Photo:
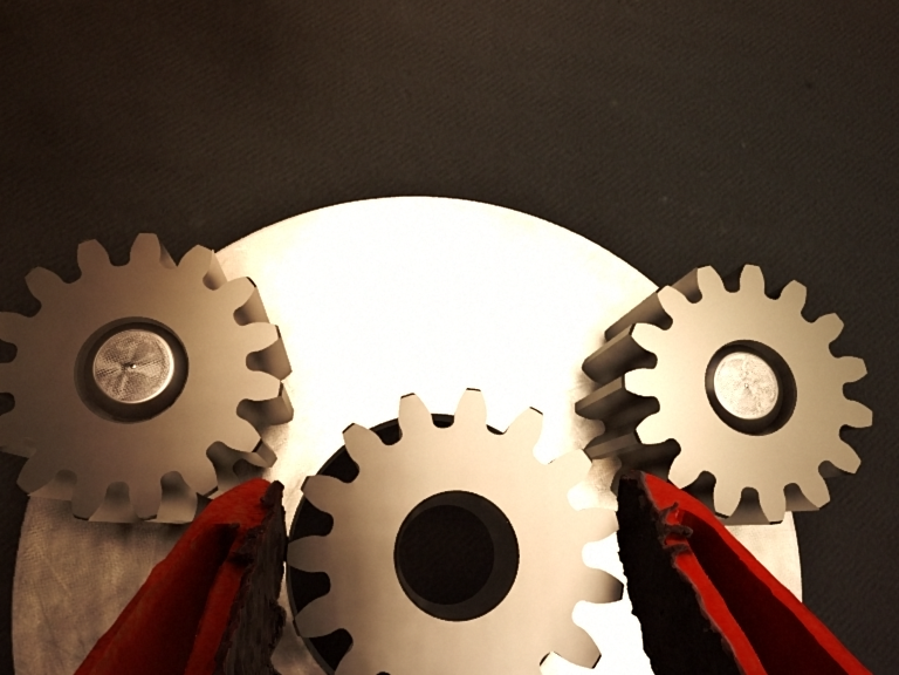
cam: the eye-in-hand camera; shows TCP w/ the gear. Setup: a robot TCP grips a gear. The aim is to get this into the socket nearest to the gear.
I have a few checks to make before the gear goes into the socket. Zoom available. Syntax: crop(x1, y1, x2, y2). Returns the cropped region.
crop(210, 155, 730, 675)
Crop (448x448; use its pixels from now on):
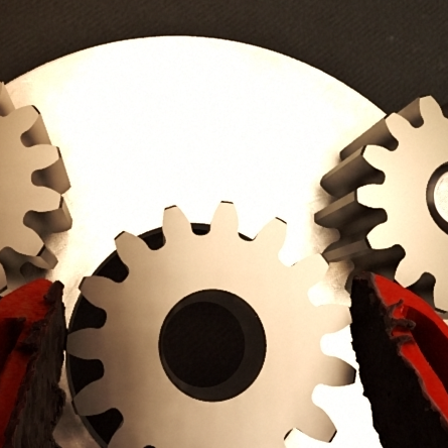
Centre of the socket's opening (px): (193, 347)
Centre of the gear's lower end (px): (203, 343)
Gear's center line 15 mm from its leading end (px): (208, 343)
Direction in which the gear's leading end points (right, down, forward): [-0.05, 0.28, 0.96]
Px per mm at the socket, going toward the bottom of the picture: 5.2

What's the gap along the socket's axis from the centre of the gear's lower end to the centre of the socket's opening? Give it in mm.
Hard to tell when looking along the axis: roughly 5 to 20 mm. A look from the side would help.
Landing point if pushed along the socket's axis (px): (194, 341)
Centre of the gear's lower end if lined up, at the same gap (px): (202, 350)

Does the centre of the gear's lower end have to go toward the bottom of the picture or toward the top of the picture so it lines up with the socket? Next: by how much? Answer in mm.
1 mm down

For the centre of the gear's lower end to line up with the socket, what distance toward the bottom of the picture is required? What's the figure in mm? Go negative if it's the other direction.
1

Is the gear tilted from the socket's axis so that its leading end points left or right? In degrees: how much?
5 degrees right

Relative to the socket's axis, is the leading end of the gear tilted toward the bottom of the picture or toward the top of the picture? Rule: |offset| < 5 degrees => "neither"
neither
